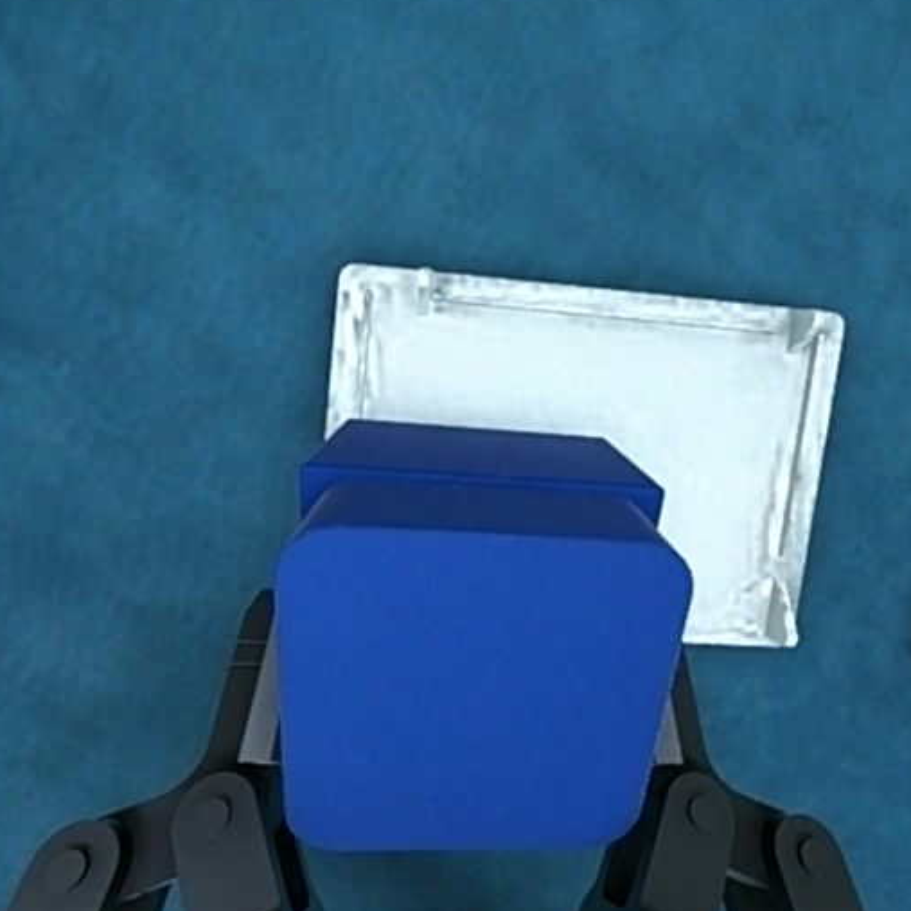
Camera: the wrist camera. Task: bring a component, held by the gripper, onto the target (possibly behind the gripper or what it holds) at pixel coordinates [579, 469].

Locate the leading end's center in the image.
[469, 546]
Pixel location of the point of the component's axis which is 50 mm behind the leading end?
[477, 679]
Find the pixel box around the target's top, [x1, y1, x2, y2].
[311, 257, 847, 648]
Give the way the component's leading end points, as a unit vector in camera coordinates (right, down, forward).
[-0.08, -0.31, 0.95]
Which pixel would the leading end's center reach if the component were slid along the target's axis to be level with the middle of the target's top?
[468, 534]
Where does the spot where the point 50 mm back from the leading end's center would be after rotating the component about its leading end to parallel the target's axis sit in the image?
[477, 627]
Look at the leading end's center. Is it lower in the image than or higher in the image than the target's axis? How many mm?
Lower, 18.5 mm
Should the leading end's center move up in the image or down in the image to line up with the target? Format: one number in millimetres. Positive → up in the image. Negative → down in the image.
18.5
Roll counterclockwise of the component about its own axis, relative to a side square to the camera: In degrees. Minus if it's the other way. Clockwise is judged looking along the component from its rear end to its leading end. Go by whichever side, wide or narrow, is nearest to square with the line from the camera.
-7.6
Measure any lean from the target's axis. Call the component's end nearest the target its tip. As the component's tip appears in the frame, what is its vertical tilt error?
Tip tilted up
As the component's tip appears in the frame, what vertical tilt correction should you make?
Tip tilted down
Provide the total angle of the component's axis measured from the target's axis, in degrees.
10.9°
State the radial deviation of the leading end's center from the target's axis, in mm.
36.9 mm
